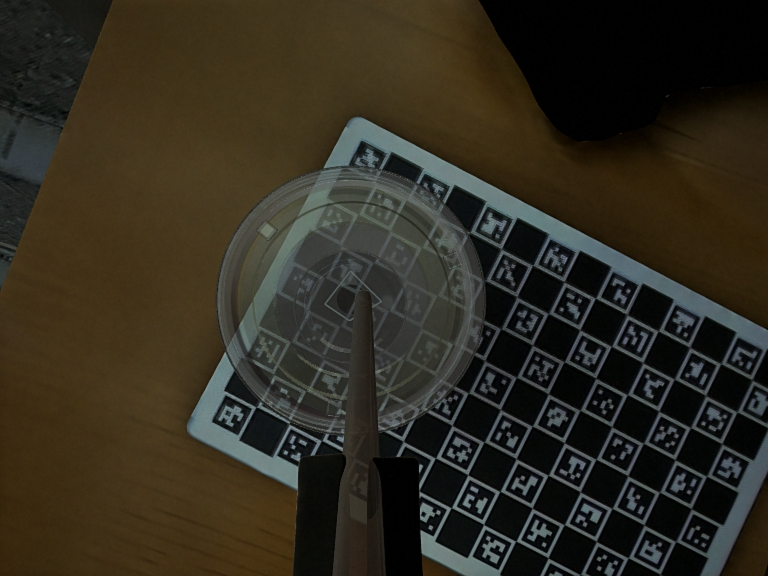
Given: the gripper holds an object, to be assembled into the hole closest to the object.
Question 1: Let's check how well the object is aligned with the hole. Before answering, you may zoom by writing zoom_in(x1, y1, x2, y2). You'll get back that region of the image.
zoom_in(290, 250, 400, 360)
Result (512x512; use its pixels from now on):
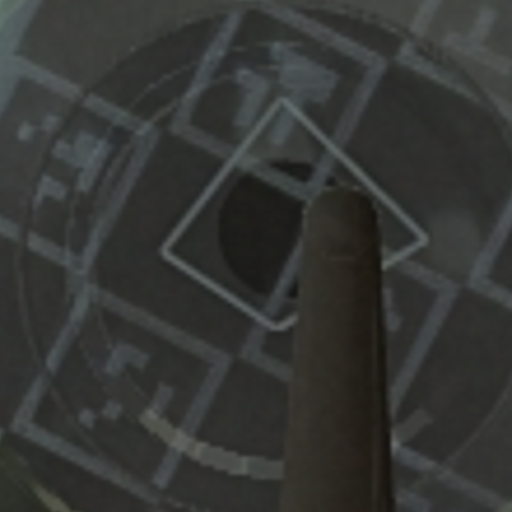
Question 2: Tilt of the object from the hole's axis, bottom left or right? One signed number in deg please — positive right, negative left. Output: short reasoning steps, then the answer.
Bottom at (341,222)
50 mm back along its center line: (339,370)
If it were straight, that would be at (337,201)
The difference has a component of 1.8 px right
At about 16.33 px/mm, that's 1.8 / 16.33 = 0.1 mm
Its upper end leans asin(0.1 / 50) = 0° that way
So: 0
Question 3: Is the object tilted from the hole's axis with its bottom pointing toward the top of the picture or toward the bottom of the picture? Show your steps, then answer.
Bottom at (341,222)
50 mm back along its center line: (339,370)
If it were straight, that would be at (337,201)
The difference has a component of 168.2 px toward the bottom of the picture
At about 16.33 px/mm, that's 168.2 / 16.33 = 10.3 mm
Its upper end leans asin(10.3 / 50) = 12° that way, so its bottom points toward the top of the picture
So: up
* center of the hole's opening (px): (299,215)
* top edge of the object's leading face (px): (341,183)
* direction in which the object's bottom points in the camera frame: [-0.03, -0.17, 0.99]
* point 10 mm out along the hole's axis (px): (297,211)
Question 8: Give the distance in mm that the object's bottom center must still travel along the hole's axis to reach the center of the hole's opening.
Can't tell exactly from nearly end-on: about 0 to 12 mm. A look from the side would settle it.
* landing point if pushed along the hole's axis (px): (342,224)
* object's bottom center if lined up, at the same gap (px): (298,212)
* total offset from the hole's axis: 3.4 mm
